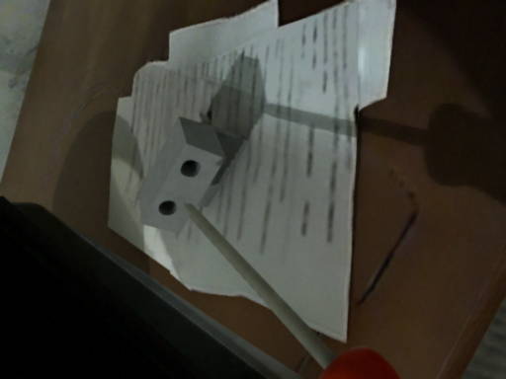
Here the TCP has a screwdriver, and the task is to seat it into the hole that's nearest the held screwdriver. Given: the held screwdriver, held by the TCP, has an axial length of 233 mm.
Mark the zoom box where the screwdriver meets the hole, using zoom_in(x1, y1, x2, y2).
zoom_in(110, 120, 240, 250)
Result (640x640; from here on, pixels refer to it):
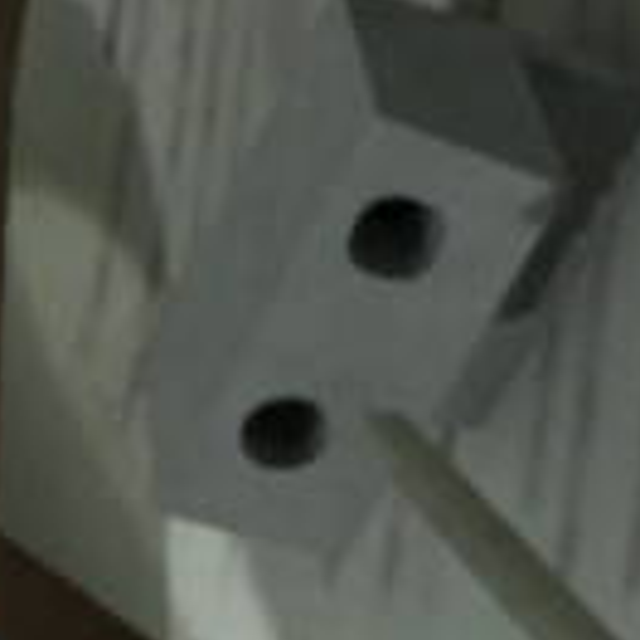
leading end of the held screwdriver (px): [367, 412]
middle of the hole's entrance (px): [397, 239]
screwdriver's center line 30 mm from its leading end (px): [489, 546]
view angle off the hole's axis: 33.9°
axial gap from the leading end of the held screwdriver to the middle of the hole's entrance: 25 mm
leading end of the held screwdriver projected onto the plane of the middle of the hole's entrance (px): [336, 281]
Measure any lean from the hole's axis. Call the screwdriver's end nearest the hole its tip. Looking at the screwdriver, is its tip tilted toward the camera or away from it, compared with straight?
away
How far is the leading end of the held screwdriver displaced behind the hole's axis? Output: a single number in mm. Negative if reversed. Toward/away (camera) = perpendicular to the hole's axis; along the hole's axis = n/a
4
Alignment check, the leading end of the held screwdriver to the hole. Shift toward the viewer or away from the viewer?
toward
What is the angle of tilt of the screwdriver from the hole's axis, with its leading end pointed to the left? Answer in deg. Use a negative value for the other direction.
16.2
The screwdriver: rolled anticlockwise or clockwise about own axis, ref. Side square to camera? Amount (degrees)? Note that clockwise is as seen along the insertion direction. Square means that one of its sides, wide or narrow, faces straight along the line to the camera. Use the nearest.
Can't tell exactly from this view: probably between 45.0° clockwise and 15.0° clockwise. A closer look or another angle would help.
